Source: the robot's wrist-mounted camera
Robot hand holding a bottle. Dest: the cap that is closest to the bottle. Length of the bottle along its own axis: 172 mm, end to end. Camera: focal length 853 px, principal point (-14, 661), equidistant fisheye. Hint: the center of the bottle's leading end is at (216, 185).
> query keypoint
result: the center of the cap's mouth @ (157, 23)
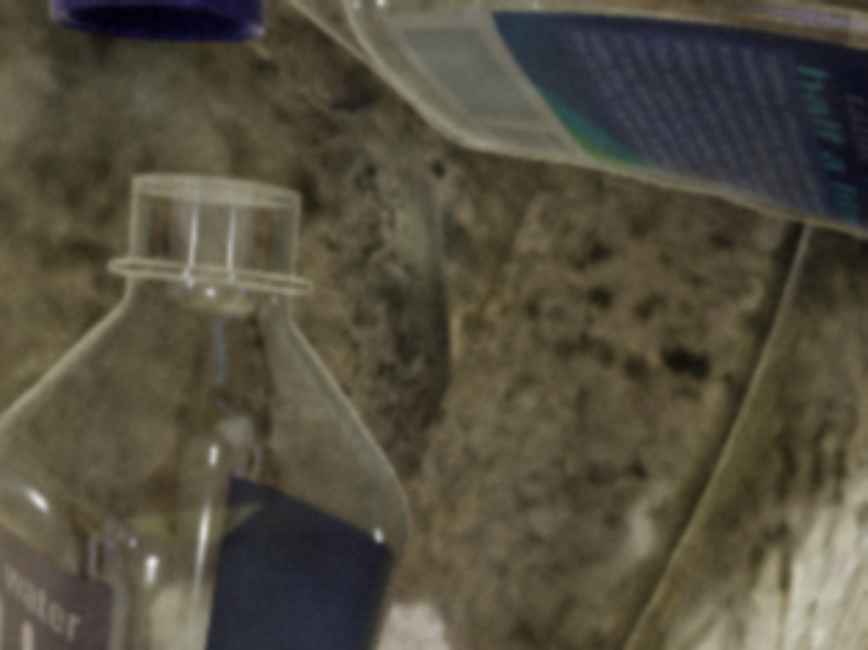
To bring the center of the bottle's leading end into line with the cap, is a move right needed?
no
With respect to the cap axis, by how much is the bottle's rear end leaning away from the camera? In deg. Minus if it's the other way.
-6
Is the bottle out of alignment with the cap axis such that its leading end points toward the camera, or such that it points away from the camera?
away
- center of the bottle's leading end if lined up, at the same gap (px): (151, 179)
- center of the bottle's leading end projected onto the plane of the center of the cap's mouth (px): (224, 32)
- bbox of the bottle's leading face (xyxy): [133, 173, 300, 197]
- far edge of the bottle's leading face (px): (213, 192)
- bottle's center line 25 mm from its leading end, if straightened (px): (204, 340)
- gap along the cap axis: 24.7 mm
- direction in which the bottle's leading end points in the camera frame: [0.03, -0.89, -0.46]
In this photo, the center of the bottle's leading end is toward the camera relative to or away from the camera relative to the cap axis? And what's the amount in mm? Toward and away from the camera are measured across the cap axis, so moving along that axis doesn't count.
Unclear from this view: probably between 2.0 mm toward and 8.0 mm away. I'd look again from closer, or from another side.
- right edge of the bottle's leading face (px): (299, 196)
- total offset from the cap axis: 10.2 mm
